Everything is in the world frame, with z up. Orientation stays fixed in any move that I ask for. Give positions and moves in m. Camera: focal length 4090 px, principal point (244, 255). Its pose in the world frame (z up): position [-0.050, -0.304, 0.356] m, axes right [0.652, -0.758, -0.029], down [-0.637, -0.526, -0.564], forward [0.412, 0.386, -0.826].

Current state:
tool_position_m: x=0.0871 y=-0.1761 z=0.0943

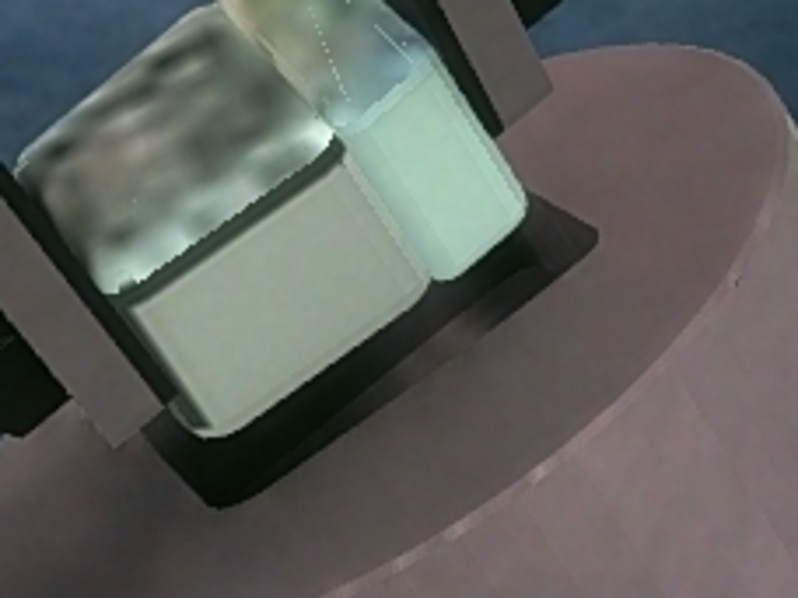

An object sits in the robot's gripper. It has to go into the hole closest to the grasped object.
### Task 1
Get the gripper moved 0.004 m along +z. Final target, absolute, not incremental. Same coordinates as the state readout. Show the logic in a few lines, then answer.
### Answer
Now at x=0.0871 y=-0.1761 z=0.0943
Move by x=0.0000 y=0.0000 z=0.0040
x: 0.0871 + 0.0000 = 0.0871
y: -0.1761 + 0.0000 = -0.1761
z: 0.0943 + 0.0040 = 0.0983
=> x=0.0871 y=-0.1761 z=0.0983
